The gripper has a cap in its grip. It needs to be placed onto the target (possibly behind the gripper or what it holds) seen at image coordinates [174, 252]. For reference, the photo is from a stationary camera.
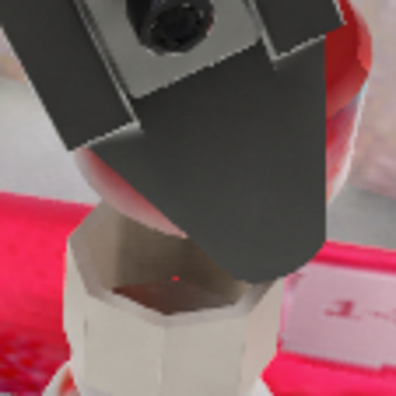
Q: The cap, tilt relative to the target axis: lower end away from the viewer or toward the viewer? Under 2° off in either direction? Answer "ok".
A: Away

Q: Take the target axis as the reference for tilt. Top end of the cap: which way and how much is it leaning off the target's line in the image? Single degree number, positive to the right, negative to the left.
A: 2°

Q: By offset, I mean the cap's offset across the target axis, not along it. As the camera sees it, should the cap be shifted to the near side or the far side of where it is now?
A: the near side

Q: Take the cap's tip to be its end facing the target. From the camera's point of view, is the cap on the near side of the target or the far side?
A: The far side.

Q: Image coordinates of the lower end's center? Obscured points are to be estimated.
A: (208, 144)

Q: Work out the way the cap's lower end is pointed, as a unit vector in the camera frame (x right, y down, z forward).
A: [0.00, 0.74, 0.68]

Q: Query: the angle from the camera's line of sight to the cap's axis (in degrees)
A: 46°

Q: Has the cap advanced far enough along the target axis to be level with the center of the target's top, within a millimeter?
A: No

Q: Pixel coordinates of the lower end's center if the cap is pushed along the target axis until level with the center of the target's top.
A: (201, 210)
